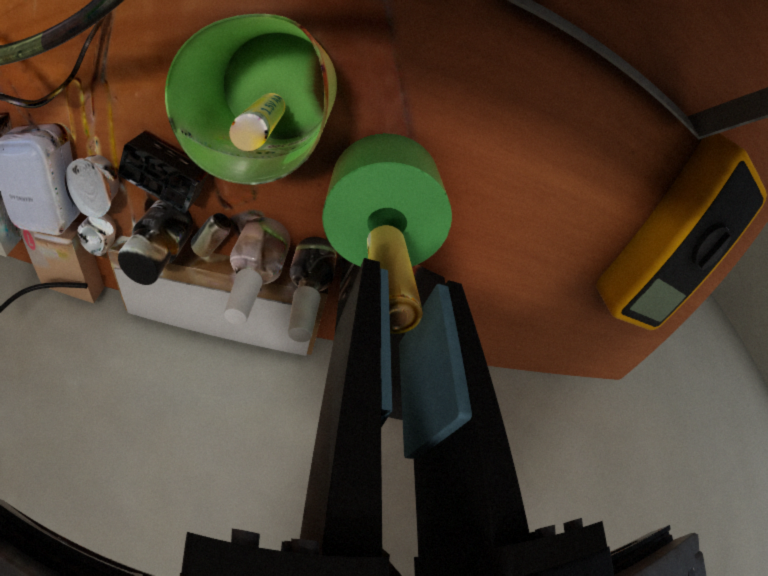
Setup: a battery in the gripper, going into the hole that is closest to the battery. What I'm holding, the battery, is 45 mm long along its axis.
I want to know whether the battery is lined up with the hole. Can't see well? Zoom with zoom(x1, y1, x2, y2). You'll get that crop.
zoom(280, 180, 520, 420)
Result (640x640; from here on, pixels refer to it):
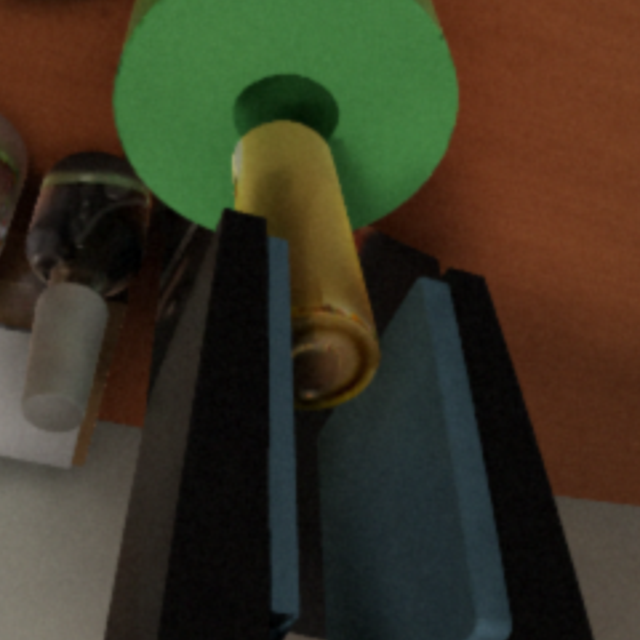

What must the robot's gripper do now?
Swing the battery's rear end 3.1 degrees to the left and 7.9 degrees further from the camera, pivoting on its leading end. Shift the battery 3.8 mm further from the camera. Then guide it straight in.
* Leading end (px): (282, 159)
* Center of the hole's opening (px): (286, 114)
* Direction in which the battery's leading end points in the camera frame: [-0.06, -0.58, 0.81]

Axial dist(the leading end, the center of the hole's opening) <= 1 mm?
No
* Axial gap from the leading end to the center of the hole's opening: 17.6 mm
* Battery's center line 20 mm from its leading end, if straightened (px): (285, 251)
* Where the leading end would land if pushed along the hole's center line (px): (279, 94)
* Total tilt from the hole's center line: 8.5 degrees
